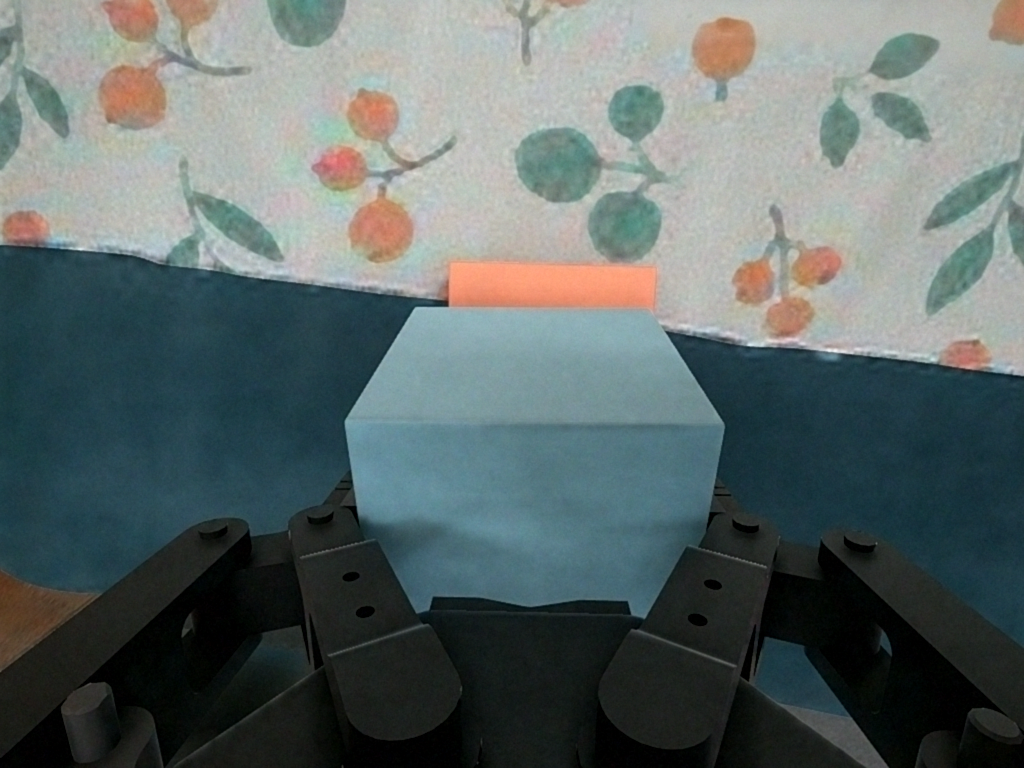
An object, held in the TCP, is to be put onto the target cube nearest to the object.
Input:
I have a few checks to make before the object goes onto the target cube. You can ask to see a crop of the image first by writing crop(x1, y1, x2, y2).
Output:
crop(340, 160, 810, 630)
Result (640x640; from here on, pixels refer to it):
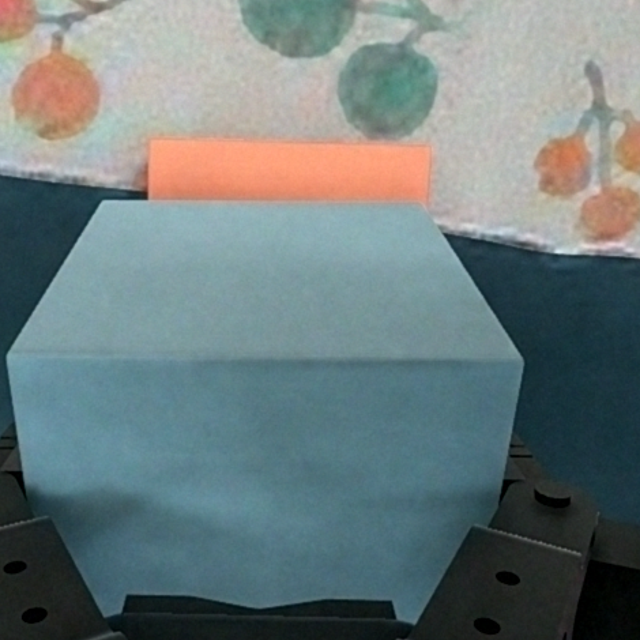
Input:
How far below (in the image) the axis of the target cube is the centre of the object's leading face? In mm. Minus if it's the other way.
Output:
12.1
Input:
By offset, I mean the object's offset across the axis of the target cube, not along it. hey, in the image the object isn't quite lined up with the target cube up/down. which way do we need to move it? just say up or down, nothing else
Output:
up
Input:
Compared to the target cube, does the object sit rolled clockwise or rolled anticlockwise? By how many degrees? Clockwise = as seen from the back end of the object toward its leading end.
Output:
Anticlockwise, 1.2 degrees
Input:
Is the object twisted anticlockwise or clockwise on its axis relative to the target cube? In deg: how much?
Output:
Anticlockwise, 1.2 degrees
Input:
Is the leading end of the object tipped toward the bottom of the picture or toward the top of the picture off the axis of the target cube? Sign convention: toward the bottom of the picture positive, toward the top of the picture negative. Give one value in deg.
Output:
-14.4
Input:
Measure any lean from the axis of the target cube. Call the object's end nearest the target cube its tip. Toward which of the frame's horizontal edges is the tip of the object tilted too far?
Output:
Toward the top edge
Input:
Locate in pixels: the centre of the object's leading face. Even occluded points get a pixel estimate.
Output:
[259, 342]
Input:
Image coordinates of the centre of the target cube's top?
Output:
[284, 281]
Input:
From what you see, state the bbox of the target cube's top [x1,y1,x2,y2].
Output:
[144, 135, 435, 418]
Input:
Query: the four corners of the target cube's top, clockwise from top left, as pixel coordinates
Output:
[146, 135], [435, 143], [414, 418], [144, 407]
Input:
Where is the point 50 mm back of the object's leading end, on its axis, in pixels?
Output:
[258, 477]
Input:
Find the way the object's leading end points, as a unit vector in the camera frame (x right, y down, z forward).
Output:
[0.03, -0.43, 0.90]
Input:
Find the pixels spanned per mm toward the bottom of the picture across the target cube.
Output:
3.9
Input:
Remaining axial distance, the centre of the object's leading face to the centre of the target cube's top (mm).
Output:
Can't tell exactly when looking along the axis: roughly 0 to 20 mm. A look from the side would help.
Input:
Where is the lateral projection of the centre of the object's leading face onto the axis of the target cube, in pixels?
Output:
[285, 292]
